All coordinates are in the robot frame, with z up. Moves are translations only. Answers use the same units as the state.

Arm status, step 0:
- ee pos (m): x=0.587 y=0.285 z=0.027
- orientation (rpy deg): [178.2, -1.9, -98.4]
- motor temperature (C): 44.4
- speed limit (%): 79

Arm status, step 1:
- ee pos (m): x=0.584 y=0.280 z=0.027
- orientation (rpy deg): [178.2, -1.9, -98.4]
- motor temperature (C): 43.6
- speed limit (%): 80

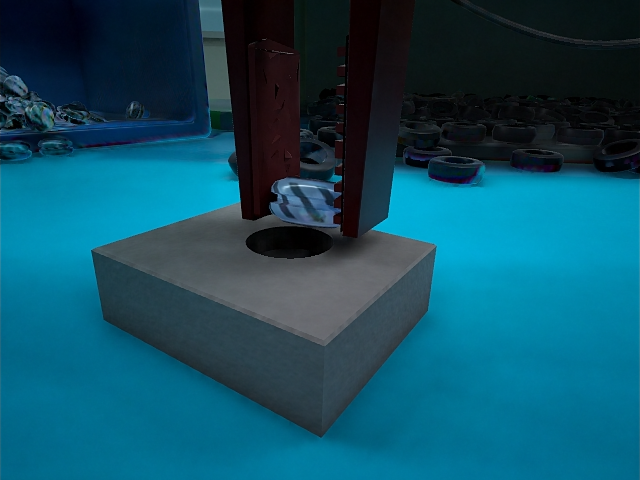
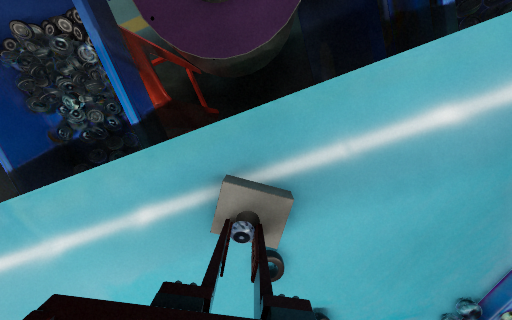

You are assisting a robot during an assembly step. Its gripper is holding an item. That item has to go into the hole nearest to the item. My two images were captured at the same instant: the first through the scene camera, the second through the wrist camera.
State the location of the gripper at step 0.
x=0.587 y=0.285 z=0.027
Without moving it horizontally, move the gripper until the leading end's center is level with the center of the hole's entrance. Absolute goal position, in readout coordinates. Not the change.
x=0.584 y=0.280 z=0.023
